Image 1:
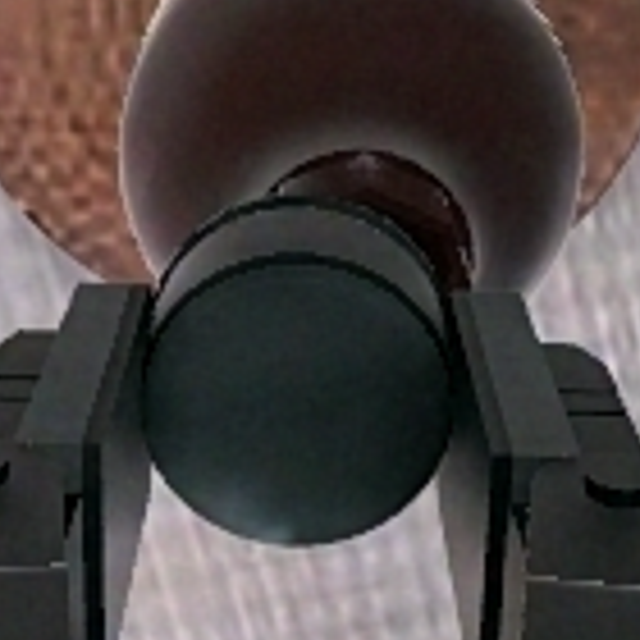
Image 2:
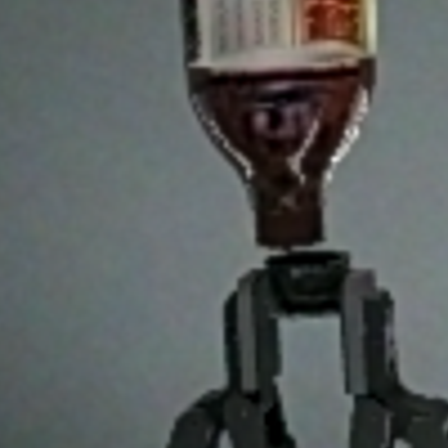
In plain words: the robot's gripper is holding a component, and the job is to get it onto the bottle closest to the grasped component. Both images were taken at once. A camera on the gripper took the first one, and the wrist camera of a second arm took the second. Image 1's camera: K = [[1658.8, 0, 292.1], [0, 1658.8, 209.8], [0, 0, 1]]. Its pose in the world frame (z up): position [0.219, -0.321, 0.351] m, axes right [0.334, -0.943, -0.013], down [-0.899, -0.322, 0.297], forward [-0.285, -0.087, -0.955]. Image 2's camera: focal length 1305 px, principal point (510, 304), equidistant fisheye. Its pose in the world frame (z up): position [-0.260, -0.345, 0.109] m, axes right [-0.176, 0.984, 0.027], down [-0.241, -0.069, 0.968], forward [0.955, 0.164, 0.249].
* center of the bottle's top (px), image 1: (361, 299)
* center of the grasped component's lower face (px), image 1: (298, 335)
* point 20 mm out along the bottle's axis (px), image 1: (366, 376)
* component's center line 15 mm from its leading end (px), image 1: (296, 398)
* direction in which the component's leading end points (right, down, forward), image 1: [0.02, -0.31, 0.95]
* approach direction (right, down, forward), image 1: [0.01, -0.30, 0.95]
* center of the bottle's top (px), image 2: (290, 242)
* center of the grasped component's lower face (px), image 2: (307, 258)
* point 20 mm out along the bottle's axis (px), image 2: (294, 301)
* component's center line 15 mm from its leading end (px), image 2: (310, 302)
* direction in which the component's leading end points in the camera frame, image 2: [-0.03, -0.97, -0.24]
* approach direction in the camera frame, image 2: [-0.03, -0.97, -0.25]
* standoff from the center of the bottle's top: 4.9 mm
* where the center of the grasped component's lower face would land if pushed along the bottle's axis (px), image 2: (306, 243)
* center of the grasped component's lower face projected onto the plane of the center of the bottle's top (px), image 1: (299, 317)
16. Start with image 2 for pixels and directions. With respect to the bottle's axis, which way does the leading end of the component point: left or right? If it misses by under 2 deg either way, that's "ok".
ok
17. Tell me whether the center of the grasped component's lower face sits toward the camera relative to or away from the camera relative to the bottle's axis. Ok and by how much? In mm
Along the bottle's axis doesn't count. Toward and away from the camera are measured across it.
toward, 3.9 mm
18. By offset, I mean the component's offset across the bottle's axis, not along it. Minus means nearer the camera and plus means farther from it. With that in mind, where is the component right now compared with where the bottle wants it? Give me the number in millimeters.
-3.9 mm
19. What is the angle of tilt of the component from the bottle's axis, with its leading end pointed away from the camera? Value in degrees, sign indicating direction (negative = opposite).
1
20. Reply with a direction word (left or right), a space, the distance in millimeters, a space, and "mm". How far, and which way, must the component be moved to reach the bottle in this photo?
left 5.3 mm
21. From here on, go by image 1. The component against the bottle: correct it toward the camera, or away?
toward the camera
